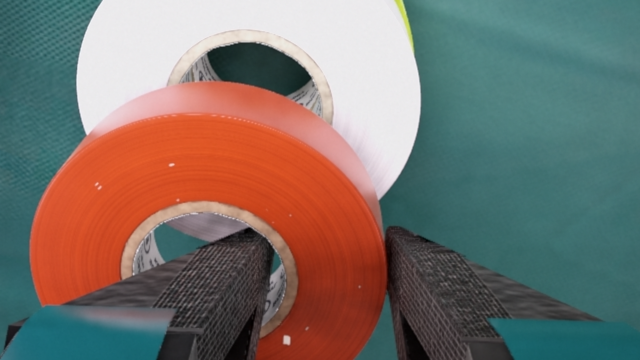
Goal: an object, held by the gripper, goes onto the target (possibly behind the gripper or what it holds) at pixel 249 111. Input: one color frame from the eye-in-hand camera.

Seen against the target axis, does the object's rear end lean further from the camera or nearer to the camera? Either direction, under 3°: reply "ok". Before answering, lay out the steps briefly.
If it were straight, the object would be seen about 36° from end-on
It's seen about 32° from end-on
Its rear end leans 36 - 32 = 4° nearer to the camera, so its leading end points further from the camera
Answer: nearer
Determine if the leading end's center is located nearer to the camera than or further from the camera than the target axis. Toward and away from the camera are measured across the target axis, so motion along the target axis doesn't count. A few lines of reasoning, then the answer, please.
Leading end at (221, 233), target at (249, 111)
Gap along the axis ≈ 6.9 mm
Pushed straight on, it lands at (225, 217)
Its miss has a component of 108.2 px further from the camera
Scale that way ≈ 3.69 px/mm
Offset = 108.2 / 3.69 = 29.3 mm
Answer: further
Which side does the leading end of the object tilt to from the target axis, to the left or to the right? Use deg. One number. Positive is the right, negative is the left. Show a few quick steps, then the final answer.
Leading end at (221, 233)
10 mm back along its center line: (215, 256)
If it were straight, that would be at (215, 259)
The difference has a component of 0.9 px to the left
At about 4.53 px/mm, that's 0.9 / 4.53 = 0.2 mm
Its rear end leans asin(0.2 / 10) = 1° that way, so its leading end points to the right
Answer: 1
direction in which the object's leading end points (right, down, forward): [0.01, -0.45, 0.89]
